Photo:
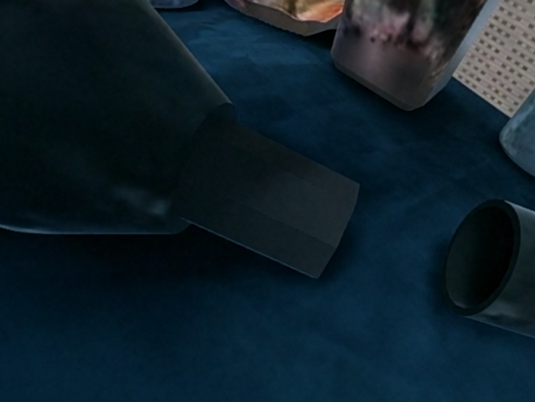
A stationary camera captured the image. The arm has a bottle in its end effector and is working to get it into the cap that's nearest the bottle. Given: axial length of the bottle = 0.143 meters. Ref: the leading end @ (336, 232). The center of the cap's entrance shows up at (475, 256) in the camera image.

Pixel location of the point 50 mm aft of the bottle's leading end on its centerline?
(101, 121)
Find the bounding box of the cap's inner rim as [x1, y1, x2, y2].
[445, 206, 513, 307]
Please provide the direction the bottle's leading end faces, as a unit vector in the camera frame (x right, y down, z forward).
[0.90, 0.42, 0.13]
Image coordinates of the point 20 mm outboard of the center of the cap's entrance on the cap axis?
(394, 229)
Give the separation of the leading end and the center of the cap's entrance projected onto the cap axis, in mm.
32.0 mm
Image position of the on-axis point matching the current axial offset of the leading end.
(342, 211)
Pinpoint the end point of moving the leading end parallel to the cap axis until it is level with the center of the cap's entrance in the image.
(469, 276)
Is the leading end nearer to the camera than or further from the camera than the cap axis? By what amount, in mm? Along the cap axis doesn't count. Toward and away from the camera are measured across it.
Nearer, 0.5 mm
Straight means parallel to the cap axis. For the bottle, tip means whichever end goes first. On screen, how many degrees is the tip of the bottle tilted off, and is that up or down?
7°, down
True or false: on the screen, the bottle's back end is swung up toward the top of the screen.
True
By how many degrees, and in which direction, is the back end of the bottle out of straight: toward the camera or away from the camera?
2°, away from the camera
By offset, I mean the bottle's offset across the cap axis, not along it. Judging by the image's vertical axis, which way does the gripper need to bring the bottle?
Up
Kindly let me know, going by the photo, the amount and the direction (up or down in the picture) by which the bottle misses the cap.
Down, 4.7 mm
